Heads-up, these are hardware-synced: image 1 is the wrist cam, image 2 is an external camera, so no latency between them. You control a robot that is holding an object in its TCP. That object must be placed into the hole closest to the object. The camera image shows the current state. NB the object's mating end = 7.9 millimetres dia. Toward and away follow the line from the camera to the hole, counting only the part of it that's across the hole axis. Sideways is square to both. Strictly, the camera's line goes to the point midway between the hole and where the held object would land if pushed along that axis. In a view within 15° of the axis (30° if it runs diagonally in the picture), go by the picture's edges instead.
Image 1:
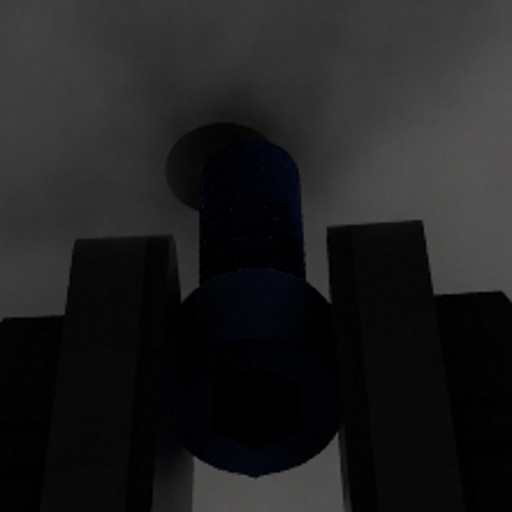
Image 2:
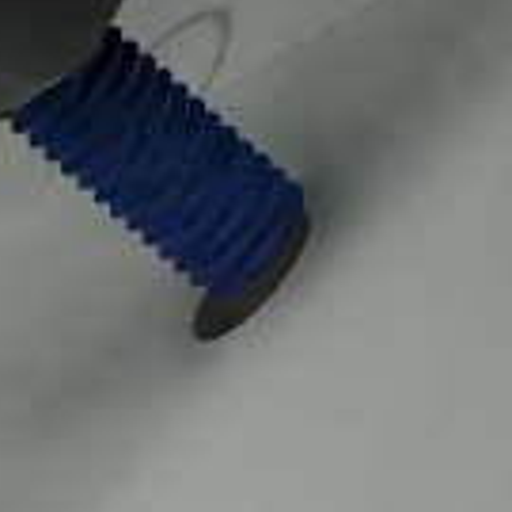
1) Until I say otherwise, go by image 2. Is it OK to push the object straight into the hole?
Not yet. Swing the object's rear end 2.3° to the near side, pivoting on its leading end. Shift the object 1.5 mm toward the bottom of the picture and 1.5 mm to the far side. Then guide it straight in.
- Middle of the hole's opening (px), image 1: (222, 170)
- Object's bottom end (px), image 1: (249, 176)
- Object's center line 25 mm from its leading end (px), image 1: (255, 382)
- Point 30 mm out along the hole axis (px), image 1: (233, 436)
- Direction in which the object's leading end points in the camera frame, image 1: [-0.04, -0.47, 0.88]
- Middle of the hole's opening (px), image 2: (249, 274)
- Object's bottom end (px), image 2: (255, 243)
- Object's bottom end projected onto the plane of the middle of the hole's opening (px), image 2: (274, 259)
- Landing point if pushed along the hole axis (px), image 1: (248, 165)
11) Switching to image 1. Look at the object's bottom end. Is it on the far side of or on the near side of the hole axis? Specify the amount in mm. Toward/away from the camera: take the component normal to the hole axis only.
Near side, 0.3 mm
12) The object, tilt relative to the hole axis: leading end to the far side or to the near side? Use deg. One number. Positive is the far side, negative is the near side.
2.8
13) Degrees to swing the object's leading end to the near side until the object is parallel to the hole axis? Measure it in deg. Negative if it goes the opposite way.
2.8
